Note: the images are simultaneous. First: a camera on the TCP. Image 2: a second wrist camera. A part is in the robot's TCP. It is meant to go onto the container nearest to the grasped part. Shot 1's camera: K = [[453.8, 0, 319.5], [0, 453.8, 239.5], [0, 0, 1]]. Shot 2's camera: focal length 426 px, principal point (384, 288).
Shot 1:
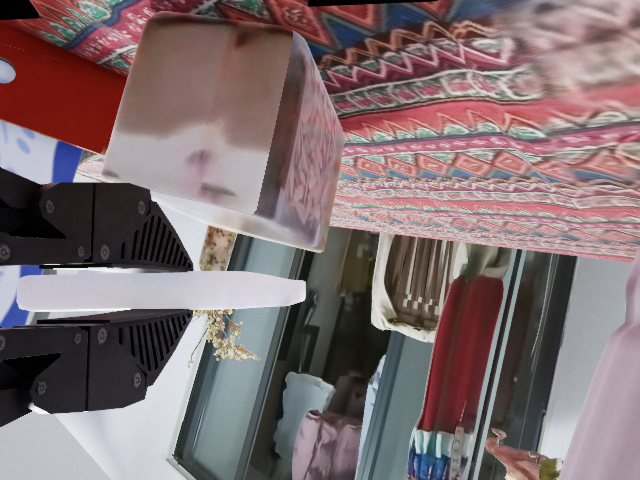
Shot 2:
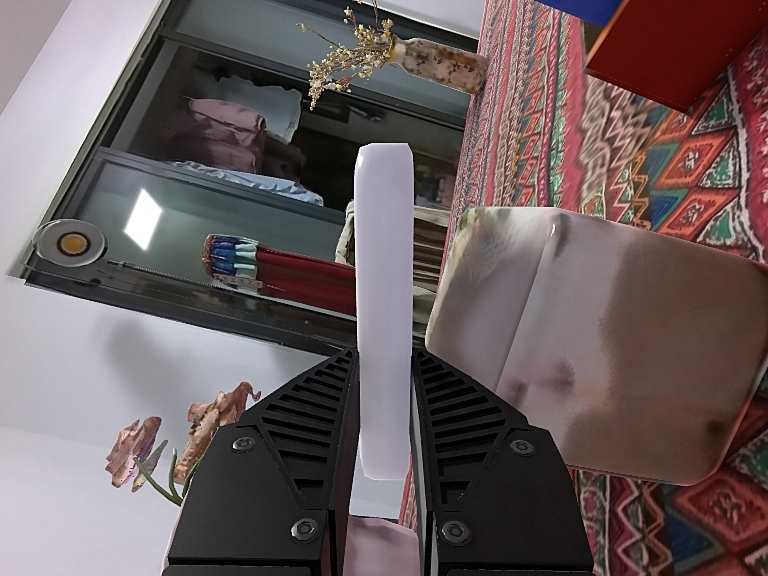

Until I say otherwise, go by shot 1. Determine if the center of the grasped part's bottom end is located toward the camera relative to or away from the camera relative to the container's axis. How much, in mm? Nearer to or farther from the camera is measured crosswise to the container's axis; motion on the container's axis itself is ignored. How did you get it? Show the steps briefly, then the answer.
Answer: Shot 1: leading end at (185, 276), container at (231, 222)
Shot 2: leading end at (403, 259), container at (467, 298)
Let g be the gap along the axis, d the offset away from shot 1's camera, and s the offset to the right in shot 1
s ≈ -19.1 mm
In shot 1 it looks 40.8 mm out along the axis: 1.0 g + 0.09 d = 40.8
In shot 2 it looks -11.0 mm across the axis (down is positive): -0.58 d + 0.81 s = -11.0
Solving: g = 41.5 mm, d = -7.7 mm
Answer: 7.7 mm toward
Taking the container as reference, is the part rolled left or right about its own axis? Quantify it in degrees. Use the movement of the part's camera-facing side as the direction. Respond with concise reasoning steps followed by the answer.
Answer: Across its leading end, its midline runs from (113, 278) to (260, 274)
Matched to the container, that would run from (116, 278) to (258, 273)
So it's rolled about 4° right
Answer: 4° right
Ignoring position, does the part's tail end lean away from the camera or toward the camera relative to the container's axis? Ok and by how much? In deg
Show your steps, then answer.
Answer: If it were straight, the part would be seen about 93° from end-on
It's seen about 88° from end-on
Its tail end leans 93 - 88 = 5° toward the camera, so its leading end points away from the camera
Answer: 5° toward
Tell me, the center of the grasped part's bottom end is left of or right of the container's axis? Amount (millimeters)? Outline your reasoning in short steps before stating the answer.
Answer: Leading end at (185, 276), container at (231, 222)
Gap along the axis ≈ 41.7 mm
Pushed straight on, it lands at (203, 213)
Its miss has a component of 29.7 px left
Scale that way ≈ 1.56 px/mm
Offset = 29.7 / 1.56 = 19.0 mm
Answer: 19.0 mm left
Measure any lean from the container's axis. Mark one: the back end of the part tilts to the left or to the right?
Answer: right
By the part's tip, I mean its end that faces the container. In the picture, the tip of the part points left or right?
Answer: left
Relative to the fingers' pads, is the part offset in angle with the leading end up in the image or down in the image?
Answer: up
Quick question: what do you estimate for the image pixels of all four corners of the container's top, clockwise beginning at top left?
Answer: (90, 174), (263, 214), (325, 254), (213, 227)
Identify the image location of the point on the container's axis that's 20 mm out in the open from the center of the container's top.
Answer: (223, 251)
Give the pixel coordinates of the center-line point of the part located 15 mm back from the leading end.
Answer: (184, 300)
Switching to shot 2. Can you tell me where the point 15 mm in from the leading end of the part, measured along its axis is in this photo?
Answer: (373, 259)
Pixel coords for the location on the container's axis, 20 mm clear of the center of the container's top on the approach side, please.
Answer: (432, 289)
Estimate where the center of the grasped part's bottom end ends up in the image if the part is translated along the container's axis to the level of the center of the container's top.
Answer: (483, 280)
